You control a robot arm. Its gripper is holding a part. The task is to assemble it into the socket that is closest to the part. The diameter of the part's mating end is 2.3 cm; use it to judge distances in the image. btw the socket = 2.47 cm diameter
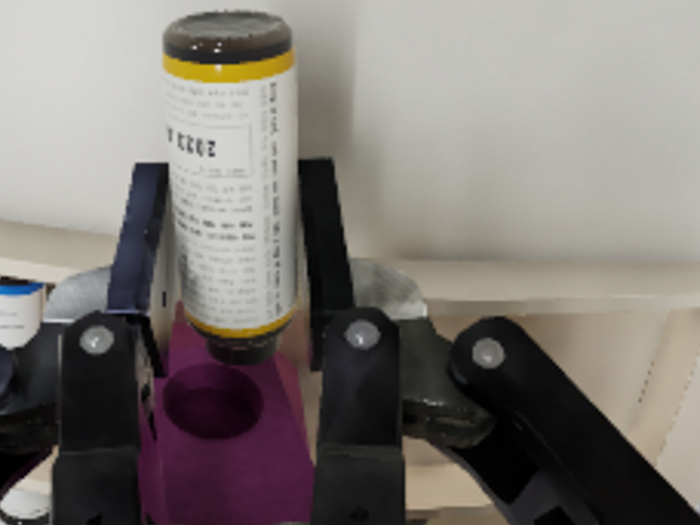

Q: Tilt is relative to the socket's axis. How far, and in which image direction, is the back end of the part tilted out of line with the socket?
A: 8° to the left
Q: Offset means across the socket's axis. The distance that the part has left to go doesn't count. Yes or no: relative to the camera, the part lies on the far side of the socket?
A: No
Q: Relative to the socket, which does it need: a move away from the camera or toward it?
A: away
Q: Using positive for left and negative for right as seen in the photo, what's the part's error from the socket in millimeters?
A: -5 mm
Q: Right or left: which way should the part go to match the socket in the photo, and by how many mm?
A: Left, 5 mm
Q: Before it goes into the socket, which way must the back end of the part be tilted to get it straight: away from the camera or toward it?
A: The back end must be tilted 6° toward the camera.
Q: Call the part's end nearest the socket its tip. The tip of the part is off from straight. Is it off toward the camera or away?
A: toward
